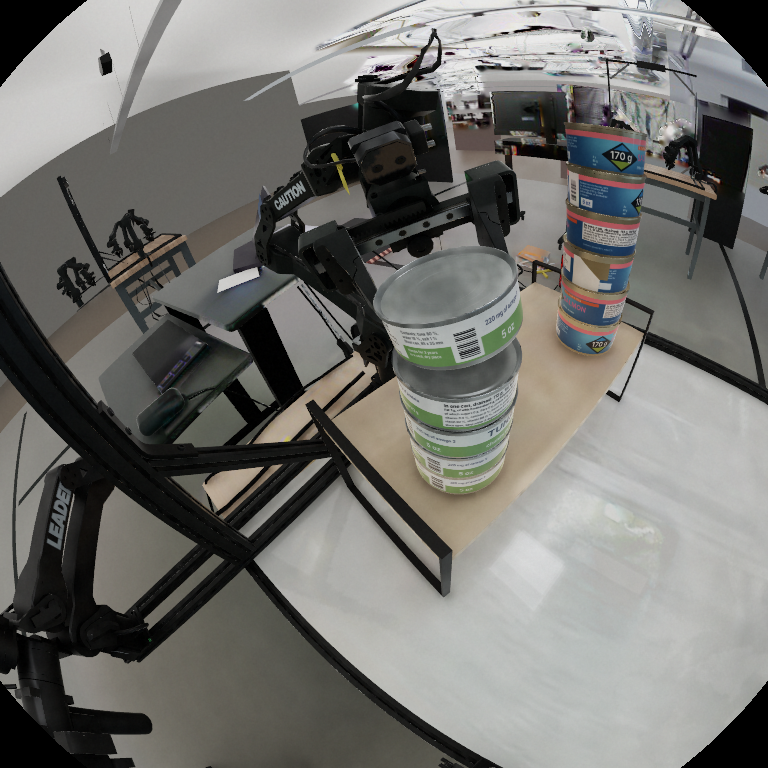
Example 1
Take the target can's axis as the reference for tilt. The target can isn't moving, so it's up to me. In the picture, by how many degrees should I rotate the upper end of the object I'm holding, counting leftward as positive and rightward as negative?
-11.2°
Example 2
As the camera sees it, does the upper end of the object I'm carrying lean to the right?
No
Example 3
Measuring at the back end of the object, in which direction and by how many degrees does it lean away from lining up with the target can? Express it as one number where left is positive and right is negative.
+11.2°
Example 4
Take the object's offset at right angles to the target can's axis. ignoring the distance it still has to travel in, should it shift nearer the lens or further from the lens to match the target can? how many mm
nearer the lens, 4.0 mm
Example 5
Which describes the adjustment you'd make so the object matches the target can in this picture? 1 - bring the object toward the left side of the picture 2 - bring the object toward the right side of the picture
1
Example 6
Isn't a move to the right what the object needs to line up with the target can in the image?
No
